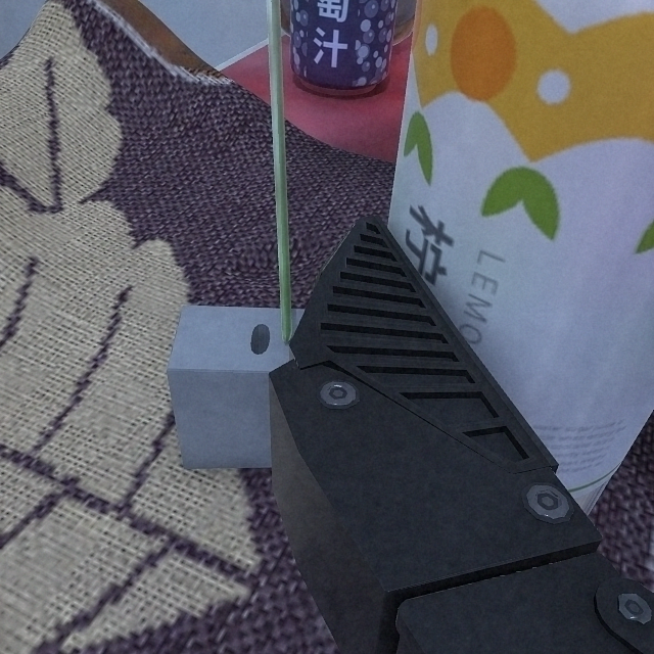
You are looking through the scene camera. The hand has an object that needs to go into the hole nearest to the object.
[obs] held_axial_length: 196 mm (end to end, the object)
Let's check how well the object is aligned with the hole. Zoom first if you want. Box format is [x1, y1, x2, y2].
[200, 230, 400, 430]
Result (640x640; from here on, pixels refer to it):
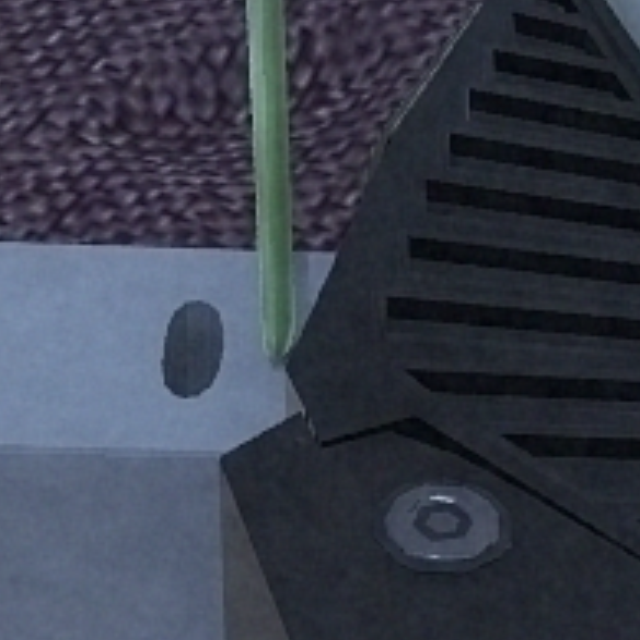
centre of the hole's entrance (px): (193, 348)
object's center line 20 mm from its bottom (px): (269, 94)
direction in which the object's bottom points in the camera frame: [0.00, 0.85, 0.52]
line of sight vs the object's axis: 58°
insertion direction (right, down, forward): [-0.06, 0.74, 0.67]
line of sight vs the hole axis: 46°
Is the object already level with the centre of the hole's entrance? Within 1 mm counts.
yes
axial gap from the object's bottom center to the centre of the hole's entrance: 1 mm
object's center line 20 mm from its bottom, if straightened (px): (283, 121)
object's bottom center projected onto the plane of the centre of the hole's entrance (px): (279, 337)
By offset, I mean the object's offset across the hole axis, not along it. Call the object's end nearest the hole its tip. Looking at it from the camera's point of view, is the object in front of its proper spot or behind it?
behind
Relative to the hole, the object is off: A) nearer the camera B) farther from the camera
B
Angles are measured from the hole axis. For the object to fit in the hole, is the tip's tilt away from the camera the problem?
No
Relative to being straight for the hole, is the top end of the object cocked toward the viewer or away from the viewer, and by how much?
Away from the viewer, 11°
